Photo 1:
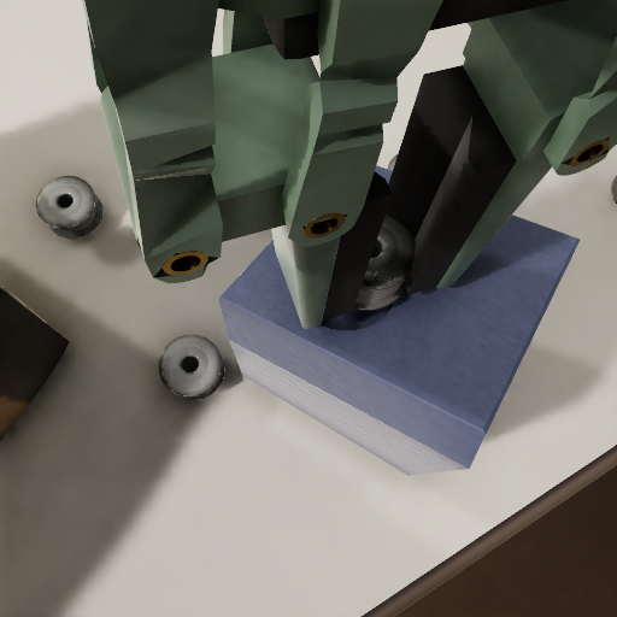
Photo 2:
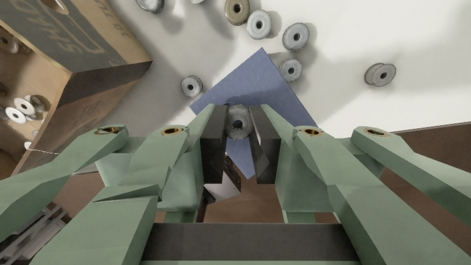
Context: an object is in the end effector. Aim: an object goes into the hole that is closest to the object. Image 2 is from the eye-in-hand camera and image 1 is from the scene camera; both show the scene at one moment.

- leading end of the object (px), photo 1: [364, 272]
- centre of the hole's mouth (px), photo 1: [345, 290]
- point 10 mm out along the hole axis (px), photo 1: [346, 263]
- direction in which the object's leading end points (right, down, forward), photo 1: [-0.02, 0.45, 0.89]
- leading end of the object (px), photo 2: [237, 119]
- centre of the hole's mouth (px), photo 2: [230, 119]
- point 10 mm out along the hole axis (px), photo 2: [230, 120]
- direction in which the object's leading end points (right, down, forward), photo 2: [0.01, -0.33, 0.94]
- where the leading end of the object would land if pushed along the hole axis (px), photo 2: [237, 119]
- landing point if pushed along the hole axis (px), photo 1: [363, 283]
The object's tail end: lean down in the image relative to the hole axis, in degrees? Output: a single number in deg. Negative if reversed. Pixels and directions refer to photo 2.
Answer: 12
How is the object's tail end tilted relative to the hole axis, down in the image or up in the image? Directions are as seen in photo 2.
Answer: down
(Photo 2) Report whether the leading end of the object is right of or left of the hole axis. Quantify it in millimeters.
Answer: right, 5 mm
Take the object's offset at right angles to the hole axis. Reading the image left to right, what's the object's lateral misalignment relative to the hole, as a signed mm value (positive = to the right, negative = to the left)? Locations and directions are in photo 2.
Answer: +5 mm
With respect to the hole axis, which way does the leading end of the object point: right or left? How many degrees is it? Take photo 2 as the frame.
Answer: right, 1 degree
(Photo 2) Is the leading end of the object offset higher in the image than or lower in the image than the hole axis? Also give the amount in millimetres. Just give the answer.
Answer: 0 mm
